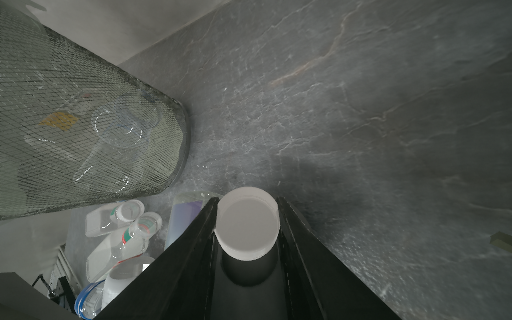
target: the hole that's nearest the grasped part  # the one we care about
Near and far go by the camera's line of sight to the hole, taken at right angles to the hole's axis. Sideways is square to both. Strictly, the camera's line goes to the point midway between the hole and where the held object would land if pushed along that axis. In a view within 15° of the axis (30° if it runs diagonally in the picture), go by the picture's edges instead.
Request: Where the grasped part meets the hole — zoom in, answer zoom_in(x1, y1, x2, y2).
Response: zoom_in(160, 150, 330, 320)
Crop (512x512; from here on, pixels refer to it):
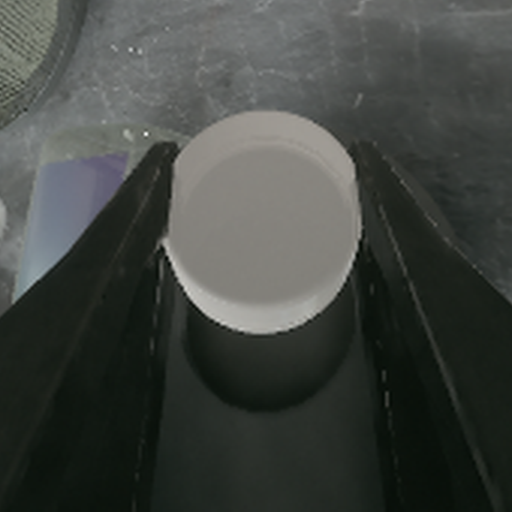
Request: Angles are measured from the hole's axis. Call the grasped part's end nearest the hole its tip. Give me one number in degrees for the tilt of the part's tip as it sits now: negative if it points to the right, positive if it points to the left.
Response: +4°
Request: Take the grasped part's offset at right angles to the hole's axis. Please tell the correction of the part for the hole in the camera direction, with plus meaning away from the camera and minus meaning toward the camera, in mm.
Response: -6.7 mm
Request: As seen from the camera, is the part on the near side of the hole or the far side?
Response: far
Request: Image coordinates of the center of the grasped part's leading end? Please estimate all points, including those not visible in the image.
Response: (264, 225)
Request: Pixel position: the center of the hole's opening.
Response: (267, 296)
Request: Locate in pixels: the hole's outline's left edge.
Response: (179, 335)
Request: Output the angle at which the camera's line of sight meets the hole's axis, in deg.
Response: 15 degrees
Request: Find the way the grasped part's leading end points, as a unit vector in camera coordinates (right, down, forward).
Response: [-0.01, 0.69, 0.73]
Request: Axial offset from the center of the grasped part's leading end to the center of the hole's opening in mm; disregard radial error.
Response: Unclear at this size: roughly 16 to 30 mm. A closer look would settle it.
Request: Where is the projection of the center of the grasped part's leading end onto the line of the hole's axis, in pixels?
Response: (254, 264)
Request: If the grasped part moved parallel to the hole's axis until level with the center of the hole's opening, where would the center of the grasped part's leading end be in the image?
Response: (274, 262)
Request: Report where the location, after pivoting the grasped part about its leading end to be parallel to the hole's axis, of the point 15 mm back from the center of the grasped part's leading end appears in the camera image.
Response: (256, 196)
